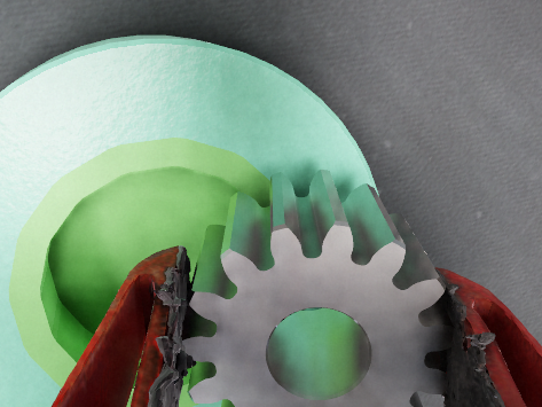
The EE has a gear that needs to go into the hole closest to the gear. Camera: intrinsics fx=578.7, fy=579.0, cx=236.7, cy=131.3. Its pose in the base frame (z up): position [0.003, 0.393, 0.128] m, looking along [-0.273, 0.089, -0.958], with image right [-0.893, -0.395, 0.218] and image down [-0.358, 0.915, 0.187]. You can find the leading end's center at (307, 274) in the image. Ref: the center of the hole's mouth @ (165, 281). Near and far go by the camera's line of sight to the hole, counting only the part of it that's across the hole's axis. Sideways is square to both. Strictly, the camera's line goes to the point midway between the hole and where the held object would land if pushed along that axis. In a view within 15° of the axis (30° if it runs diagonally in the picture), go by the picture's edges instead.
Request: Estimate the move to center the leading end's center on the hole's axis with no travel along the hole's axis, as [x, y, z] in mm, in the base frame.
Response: [23.3, 12.6, 0.0]
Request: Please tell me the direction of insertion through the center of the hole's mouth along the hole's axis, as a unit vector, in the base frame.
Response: [0.00, 0.00, -1.00]
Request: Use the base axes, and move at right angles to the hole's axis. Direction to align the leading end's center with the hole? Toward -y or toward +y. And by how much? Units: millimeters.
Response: +y, 13 mm
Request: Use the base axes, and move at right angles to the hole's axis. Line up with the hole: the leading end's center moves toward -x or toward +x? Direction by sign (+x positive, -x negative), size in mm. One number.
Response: 23
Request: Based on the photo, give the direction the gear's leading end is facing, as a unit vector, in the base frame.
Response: [-0.23, -0.15, -0.96]
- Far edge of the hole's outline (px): (214, 373)
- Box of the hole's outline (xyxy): [41, 168, 278, 388]
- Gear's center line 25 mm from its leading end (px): (318, 353)
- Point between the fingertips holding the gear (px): (310, 291)
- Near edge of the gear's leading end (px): (263, 176)
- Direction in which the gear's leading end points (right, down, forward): [0.05, -0.24, 0.97]
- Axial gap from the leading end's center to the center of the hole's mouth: 7 mm
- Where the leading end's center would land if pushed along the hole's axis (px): (295, 259)
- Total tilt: 16°
